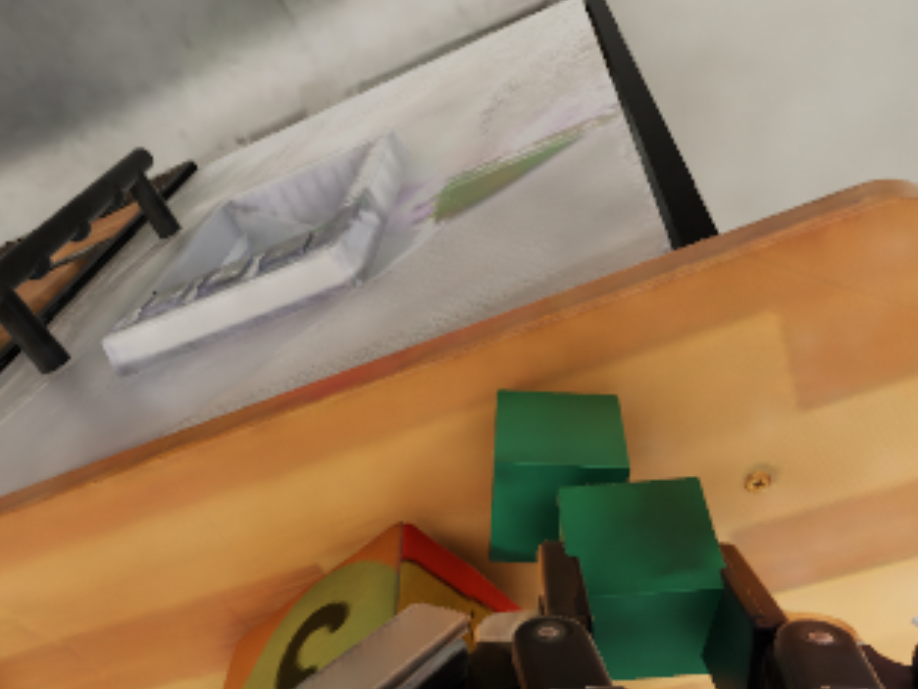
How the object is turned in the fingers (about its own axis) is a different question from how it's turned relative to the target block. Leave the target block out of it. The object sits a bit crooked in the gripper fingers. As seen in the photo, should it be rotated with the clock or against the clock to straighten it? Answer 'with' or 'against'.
with
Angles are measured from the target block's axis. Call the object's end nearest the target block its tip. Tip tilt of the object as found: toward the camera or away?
As found, the tip is tilted 7° toward the camera.
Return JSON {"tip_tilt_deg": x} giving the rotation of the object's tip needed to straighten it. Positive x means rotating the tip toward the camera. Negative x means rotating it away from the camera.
{"tip_tilt_deg": -7}
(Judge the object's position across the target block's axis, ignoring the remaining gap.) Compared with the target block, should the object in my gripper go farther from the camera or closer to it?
It should go closer to the camera.
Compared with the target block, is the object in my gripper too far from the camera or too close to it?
It's too far from the camera.
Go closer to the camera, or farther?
Closer.
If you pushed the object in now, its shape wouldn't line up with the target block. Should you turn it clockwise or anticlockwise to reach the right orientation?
Turn it clockwise.
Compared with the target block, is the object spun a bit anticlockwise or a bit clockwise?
anticlockwise
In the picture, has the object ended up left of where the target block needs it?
No
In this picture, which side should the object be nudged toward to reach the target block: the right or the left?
It should be nudged toward the left.
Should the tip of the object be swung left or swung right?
It should be swung right.
